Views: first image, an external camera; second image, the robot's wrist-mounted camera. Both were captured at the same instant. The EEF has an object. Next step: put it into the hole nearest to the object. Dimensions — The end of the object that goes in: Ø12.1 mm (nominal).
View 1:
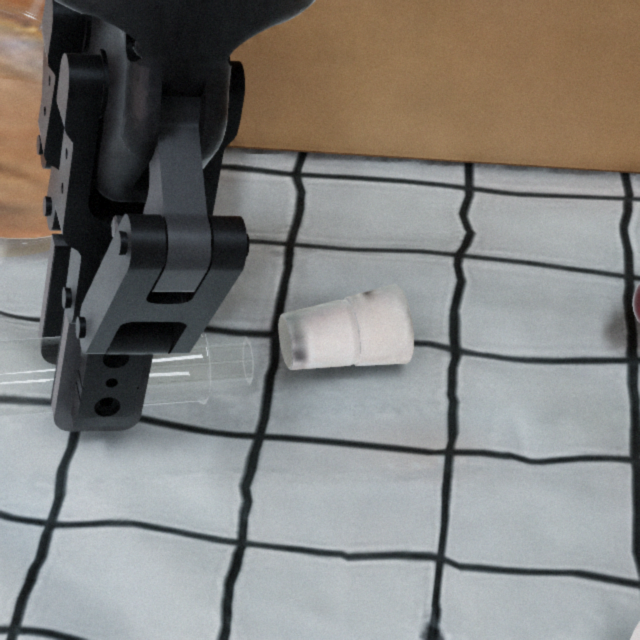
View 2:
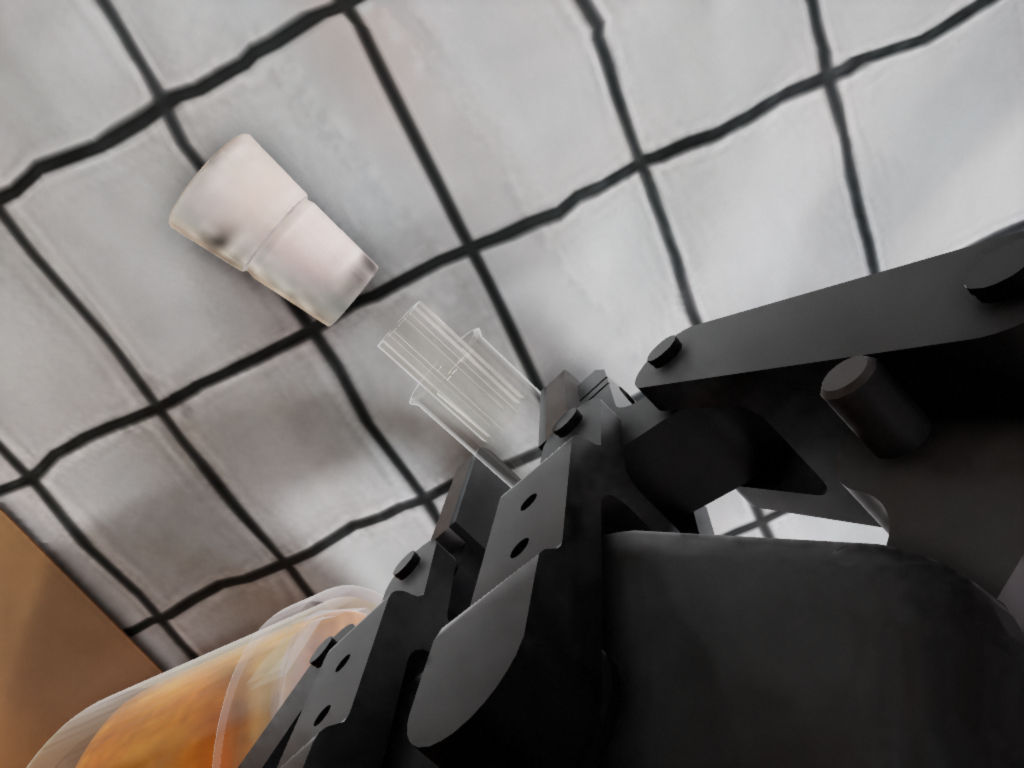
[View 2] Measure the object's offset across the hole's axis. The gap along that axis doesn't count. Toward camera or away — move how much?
4.0 mm toward the camera.

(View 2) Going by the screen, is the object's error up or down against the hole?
The error is up on the screen.

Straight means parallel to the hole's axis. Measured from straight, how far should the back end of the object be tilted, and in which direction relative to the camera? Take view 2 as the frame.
4°, away from the camera

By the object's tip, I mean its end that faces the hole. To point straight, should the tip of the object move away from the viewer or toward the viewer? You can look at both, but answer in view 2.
toward

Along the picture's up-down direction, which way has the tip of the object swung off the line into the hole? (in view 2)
Upward

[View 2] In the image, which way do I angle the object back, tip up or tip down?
Tip down
